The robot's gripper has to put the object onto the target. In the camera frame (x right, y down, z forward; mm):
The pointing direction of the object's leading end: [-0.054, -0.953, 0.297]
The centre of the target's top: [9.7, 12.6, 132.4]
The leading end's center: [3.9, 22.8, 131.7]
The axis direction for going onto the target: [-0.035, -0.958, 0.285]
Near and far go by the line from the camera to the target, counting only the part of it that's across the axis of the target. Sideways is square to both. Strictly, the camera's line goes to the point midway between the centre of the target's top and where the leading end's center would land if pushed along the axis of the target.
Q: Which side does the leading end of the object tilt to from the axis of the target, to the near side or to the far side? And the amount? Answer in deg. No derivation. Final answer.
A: 1° to the far side
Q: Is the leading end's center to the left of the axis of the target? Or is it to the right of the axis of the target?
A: Left
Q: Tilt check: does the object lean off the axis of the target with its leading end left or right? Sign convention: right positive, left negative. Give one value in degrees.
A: -1
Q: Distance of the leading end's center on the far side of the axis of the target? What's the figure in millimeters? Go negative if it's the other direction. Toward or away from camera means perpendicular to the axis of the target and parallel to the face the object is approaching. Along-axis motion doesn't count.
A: 2
